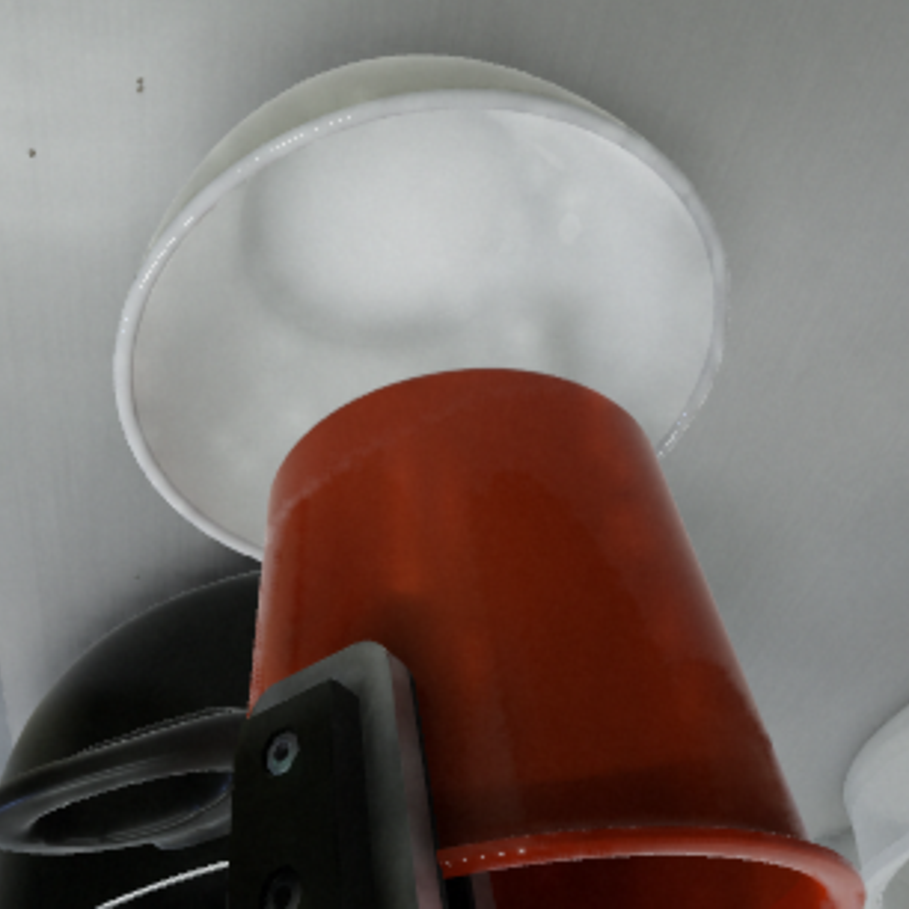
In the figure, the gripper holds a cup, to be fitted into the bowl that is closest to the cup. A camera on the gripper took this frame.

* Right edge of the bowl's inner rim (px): [720, 304]
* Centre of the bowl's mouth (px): [438, 385]

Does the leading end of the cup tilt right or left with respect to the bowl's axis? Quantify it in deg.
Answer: Right, 6°

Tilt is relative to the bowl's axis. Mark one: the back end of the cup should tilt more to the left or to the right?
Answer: right
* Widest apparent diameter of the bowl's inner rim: 598 px
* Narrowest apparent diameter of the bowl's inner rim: 448 px
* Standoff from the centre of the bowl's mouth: 1.97 cm
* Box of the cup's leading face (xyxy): [273, 362, 649, 599]
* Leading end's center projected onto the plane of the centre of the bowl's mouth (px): [444, 430]

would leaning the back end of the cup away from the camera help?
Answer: no

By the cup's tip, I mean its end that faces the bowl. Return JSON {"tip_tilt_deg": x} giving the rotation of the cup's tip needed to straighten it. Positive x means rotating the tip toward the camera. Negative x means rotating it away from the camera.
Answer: {"tip_tilt_deg": -3}
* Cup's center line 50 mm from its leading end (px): [500, 745]

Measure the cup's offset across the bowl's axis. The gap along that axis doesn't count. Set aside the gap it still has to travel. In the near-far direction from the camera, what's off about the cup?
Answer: It's too far from the camera.

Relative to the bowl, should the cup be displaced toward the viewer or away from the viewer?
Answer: Toward the viewer
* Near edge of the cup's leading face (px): [424, 368]
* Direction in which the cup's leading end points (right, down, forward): [-0.09, -0.66, 0.75]
